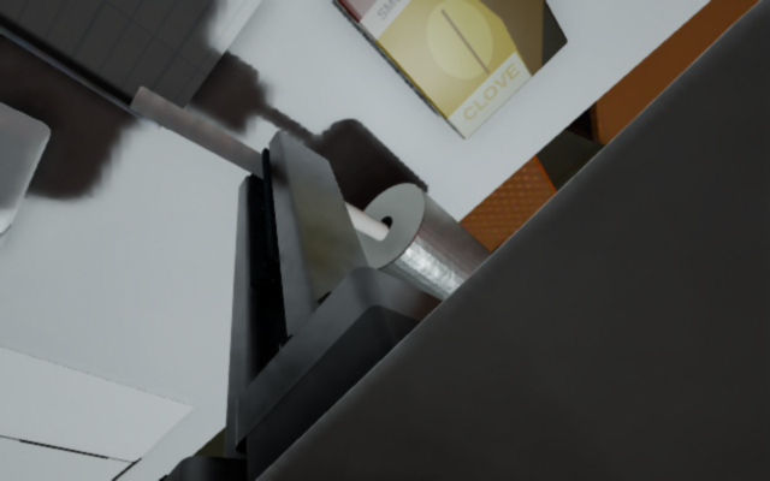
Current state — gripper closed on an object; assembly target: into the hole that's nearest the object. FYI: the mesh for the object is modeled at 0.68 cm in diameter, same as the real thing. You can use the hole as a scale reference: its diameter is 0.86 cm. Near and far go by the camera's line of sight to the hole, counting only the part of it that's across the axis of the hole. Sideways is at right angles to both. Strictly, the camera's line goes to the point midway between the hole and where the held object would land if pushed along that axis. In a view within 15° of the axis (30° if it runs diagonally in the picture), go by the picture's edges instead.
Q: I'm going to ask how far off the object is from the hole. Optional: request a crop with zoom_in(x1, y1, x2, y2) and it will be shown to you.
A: zoom_in(300, 170, 430, 300)
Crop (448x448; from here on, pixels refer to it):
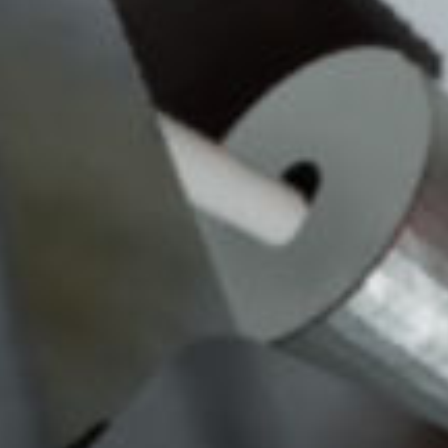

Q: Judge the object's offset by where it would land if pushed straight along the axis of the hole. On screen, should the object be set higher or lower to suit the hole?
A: higher

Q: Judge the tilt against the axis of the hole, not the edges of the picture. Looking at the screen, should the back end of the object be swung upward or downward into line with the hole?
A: upward

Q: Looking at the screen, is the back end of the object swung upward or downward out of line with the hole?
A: downward

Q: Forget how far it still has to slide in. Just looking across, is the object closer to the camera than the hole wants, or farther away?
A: closer

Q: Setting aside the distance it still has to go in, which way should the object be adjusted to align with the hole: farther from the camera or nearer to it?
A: Farther
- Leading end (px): [287, 219]
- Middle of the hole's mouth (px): [292, 192]
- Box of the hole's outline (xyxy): [265, 161, 320, 224]
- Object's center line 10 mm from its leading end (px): [218, 181]
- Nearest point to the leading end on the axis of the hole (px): [264, 170]
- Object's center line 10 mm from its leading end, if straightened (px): [224, 172]
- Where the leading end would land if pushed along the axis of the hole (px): [316, 240]
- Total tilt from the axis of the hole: 7 degrees
